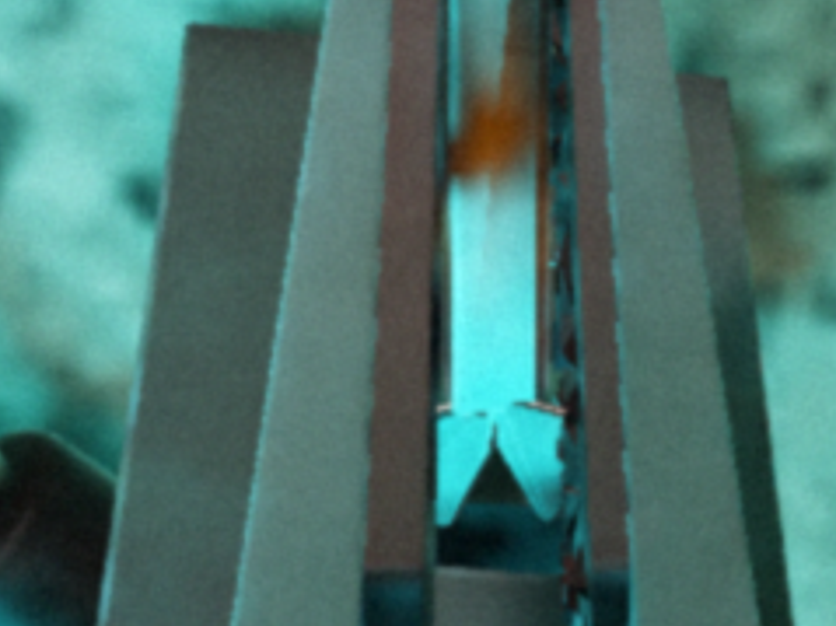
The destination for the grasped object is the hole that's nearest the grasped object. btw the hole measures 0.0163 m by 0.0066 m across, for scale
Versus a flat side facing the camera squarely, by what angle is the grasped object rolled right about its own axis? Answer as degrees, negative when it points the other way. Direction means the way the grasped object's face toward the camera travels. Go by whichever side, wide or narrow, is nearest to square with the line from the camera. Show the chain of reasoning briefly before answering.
Across its leading end, its midline runs from (418, 508) to (570, 500)
Square to the camera, that would run from (418, 507) to (570, 501)
So it's rolled about 2° right
Final answer: 2
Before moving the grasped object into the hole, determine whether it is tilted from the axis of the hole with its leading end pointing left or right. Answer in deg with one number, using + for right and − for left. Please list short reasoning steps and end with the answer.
Leading end at (494, 504)
30 mm back along its center line: (494, 199)
If it were straight, that would be at (559, 210)
The difference has a component of 65.9 px left
At about 14.44 px/mm, that's 65.9 / 14.44 = 4.6 mm
Its rear end leans asin(4.6 / 30) = 9° that way, so its leading end points right
Final answer: 9
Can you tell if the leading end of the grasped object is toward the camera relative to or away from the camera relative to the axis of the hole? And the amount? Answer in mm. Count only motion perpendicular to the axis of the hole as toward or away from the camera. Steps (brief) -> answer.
Leading end at (494, 504), hole at (532, 539)
Gap along the axis ≈ 1.7 mm
Pushed straight in, it lands at (491, 519)
Its miss has a component of 10.8 px away from the camera
Scale that way ≈ 10.19 px/mm
Offset = 10.8 / 10.19 = 1.1 mm
Final answer: Away, 1.1 mm
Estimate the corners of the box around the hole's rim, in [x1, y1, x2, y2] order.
[425, 503, 639, 575]
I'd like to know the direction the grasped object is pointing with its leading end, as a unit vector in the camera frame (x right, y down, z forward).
[-0.08, 0.84, 0.54]
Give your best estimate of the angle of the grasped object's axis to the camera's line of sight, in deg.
43 deg
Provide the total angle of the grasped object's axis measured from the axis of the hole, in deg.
9 deg
